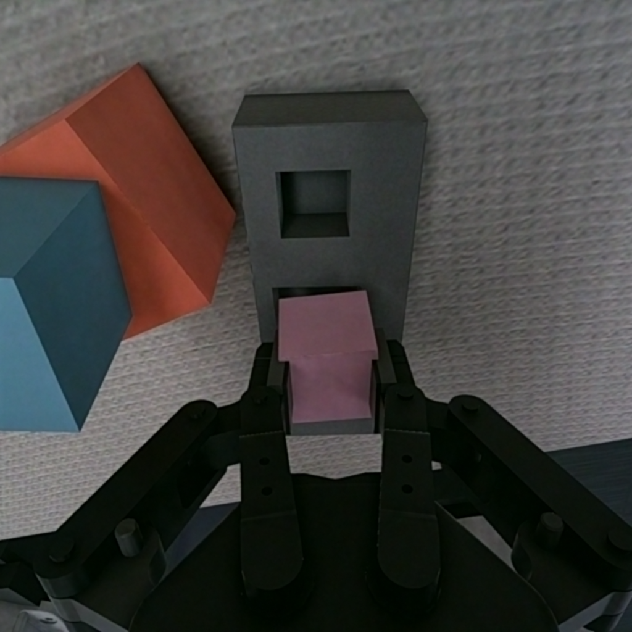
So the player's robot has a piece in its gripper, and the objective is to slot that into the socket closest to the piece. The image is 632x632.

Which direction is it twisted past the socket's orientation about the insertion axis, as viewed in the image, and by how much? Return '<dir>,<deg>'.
counterclockwise,6
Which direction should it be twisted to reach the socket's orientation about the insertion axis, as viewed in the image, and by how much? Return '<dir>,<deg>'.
clockwise,6
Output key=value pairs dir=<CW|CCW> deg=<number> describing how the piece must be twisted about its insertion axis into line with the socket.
dir=CW deg=6
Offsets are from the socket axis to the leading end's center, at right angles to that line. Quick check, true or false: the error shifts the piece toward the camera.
True
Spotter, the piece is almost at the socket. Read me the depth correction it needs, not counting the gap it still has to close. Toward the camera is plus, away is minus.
-2.7 mm
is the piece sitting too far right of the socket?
yes
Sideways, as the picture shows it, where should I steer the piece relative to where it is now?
Further left
